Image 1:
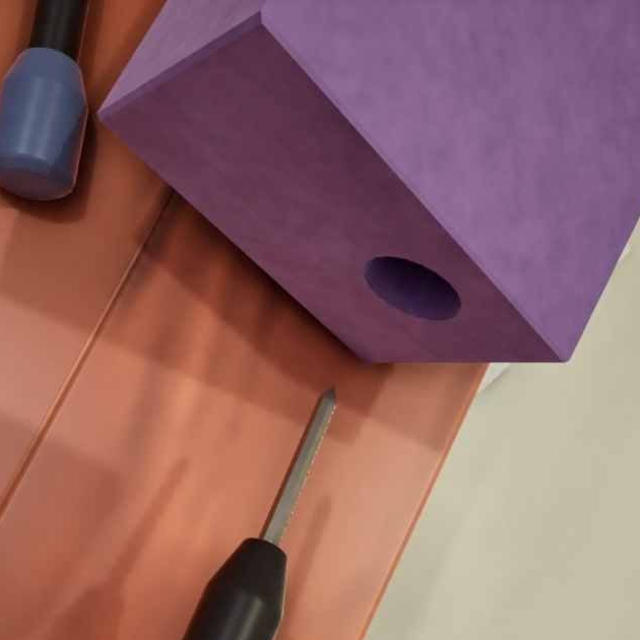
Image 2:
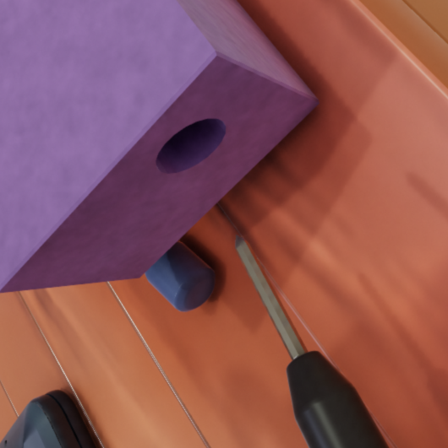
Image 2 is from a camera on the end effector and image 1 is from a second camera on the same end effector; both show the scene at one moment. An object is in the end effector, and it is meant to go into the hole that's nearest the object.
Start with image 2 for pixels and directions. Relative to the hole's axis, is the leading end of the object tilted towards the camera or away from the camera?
away

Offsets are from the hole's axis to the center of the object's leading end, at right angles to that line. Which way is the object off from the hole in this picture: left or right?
left

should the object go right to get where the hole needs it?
yes

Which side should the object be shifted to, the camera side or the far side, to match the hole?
The camera side, 2.0 mm.

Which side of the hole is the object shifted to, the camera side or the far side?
The far side, 2.0 mm.

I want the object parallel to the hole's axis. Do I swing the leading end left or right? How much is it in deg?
5.9° left

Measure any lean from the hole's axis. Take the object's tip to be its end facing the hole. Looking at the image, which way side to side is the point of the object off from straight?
Right
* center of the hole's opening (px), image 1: (411, 289)
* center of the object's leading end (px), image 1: (334, 385)
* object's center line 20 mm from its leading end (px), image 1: (274, 528)
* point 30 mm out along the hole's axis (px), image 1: (301, 496)
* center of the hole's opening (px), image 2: (191, 146)
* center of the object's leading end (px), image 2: (235, 234)
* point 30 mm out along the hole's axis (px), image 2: (296, 295)
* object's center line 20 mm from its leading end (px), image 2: (294, 344)
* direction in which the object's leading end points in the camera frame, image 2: [-0.45, -0.76, 0.48]
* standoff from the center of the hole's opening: 1.60 cm
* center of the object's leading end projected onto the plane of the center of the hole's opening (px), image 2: (183, 158)
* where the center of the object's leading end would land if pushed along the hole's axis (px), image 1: (392, 276)

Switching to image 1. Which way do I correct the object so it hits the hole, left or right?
right
